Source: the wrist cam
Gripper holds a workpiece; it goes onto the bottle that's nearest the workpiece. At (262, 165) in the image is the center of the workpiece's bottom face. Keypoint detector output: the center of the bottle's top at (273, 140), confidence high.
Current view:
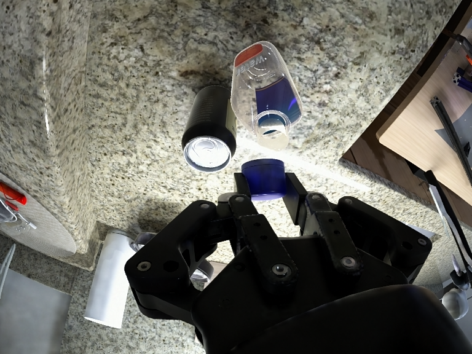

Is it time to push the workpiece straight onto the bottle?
No. Swing the workpiece's tail end 29 degrees to the near side, pivoting on its leading end. Move the workpiece 10.0 mm right. Then guide it straight on.
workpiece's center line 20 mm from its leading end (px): (264, 193)
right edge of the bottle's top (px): (289, 139)
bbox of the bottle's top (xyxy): [257, 127, 289, 152]
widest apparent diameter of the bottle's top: 32 px
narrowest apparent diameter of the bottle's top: 25 px
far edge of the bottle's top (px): (274, 153)
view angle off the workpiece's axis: 73 degrees
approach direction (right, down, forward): [0.02, -0.73, 0.68]
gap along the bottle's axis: 25.6 mm
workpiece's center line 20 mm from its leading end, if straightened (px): (264, 186)
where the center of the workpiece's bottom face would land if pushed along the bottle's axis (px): (260, 142)
